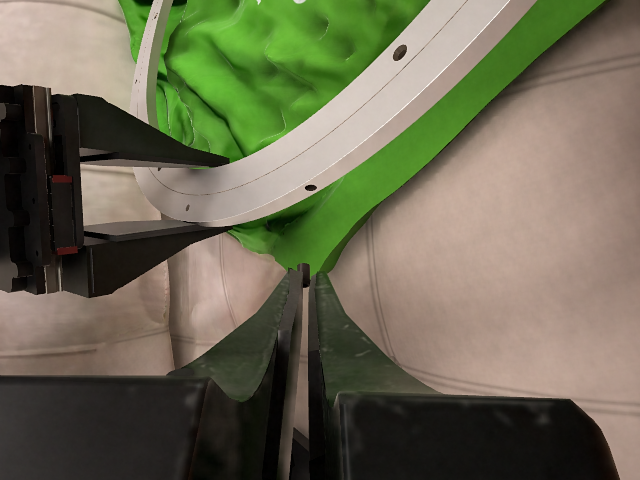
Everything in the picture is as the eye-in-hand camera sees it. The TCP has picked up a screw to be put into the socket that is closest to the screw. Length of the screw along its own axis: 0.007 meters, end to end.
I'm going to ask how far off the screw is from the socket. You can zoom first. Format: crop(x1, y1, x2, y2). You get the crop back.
crop(200, 160, 370, 330)
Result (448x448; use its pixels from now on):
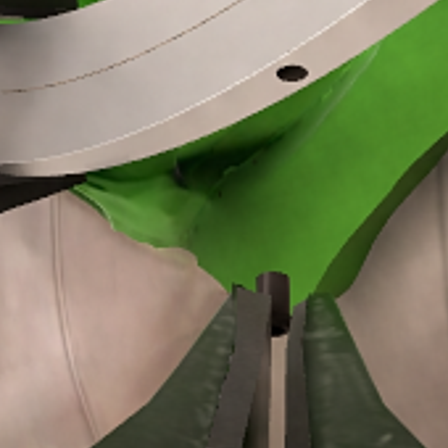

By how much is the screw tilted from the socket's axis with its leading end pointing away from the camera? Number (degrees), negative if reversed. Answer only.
+4

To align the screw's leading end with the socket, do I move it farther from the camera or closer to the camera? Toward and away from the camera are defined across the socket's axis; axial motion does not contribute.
farther

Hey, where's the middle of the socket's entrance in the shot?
(292, 73)

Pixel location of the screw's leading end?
(272, 278)

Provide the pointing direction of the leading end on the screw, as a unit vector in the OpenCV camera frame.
[-0.03, -0.87, 0.49]

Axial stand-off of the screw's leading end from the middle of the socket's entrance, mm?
32.8 mm

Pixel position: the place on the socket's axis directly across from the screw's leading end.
(298, 291)

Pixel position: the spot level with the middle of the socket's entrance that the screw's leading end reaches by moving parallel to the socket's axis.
(268, 56)

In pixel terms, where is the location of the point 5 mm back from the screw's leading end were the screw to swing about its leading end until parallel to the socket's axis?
(273, 316)
